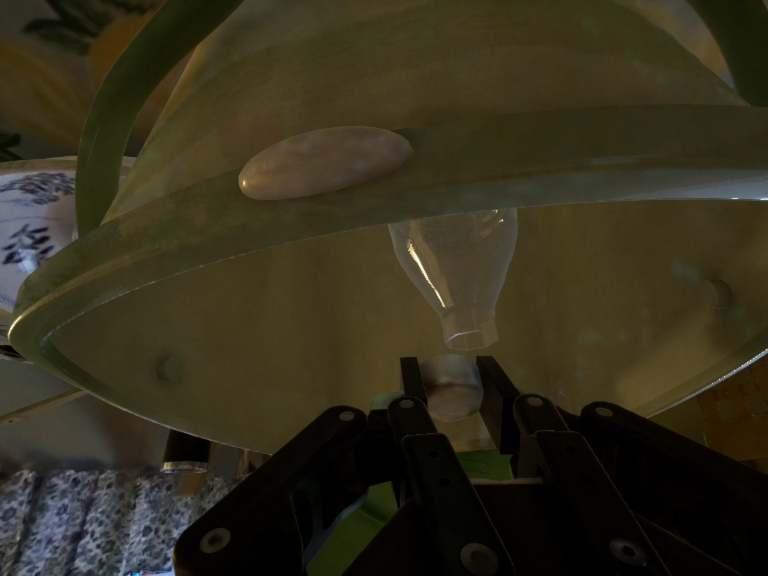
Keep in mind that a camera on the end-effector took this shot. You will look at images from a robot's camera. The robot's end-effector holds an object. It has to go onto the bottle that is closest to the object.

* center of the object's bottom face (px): x=445, y=374
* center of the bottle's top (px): x=471, y=341
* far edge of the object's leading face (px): x=449, y=394
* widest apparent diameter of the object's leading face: 67 px
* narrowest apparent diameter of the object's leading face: 41 px
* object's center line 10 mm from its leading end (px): x=448, y=394
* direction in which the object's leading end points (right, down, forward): [-0.02, -0.64, 0.77]
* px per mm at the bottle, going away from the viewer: 0.8
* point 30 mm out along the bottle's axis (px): x=483, y=413
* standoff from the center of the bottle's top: 12 mm
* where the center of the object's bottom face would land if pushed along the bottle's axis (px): x=442, y=347
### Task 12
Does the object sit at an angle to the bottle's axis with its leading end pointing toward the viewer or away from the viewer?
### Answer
away
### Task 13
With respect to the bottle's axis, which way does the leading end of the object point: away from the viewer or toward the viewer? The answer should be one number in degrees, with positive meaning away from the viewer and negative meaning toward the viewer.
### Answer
21
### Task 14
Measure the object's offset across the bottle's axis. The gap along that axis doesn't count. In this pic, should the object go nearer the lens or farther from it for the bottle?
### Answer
Nearer
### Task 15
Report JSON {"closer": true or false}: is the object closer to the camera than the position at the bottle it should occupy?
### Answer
{"closer": false}
